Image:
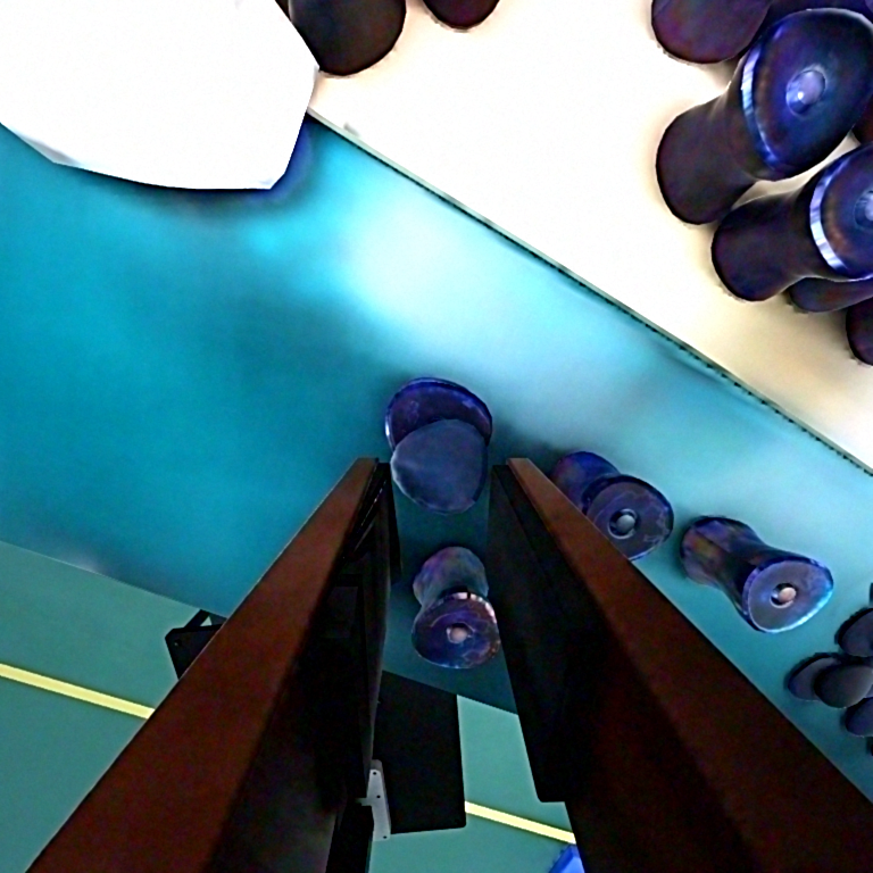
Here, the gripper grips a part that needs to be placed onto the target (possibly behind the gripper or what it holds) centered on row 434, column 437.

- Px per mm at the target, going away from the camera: 4.5
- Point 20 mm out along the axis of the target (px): [441, 462]
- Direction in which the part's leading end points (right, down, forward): [-0.03, -0.12, 0.99]

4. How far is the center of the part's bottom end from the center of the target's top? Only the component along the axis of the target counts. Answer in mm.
Unclear from nearly end-on: roughly 0 to 6 mm. A look from the side would settle it.
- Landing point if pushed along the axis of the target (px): [441, 461]

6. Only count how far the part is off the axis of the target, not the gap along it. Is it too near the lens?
No
